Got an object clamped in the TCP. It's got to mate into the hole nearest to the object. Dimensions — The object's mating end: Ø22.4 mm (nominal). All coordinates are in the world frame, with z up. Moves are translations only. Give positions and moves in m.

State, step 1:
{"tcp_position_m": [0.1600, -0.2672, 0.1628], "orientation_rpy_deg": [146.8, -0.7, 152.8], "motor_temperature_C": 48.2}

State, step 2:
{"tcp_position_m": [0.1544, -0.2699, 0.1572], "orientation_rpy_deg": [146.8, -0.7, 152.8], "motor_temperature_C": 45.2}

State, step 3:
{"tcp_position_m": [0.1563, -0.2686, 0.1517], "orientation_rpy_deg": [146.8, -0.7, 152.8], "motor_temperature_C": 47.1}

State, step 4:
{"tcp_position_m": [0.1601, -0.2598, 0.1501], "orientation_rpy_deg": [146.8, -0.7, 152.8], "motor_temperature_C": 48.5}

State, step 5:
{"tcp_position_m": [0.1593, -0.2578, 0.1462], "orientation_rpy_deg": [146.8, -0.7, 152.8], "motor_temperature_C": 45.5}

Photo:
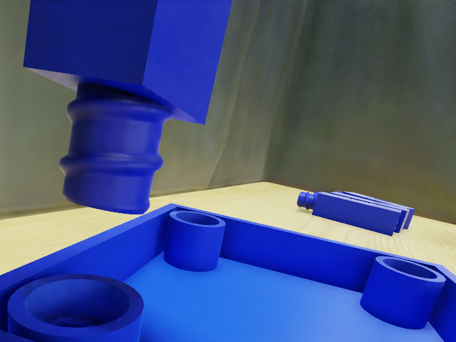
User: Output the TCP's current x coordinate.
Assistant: 0.1593 m

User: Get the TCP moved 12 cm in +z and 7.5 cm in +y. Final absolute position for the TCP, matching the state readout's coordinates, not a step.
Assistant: [0.1593, -0.1828, 0.2662]

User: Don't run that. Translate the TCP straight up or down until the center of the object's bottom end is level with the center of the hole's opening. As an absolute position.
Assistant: [0.1593, -0.2578, 0.1225]
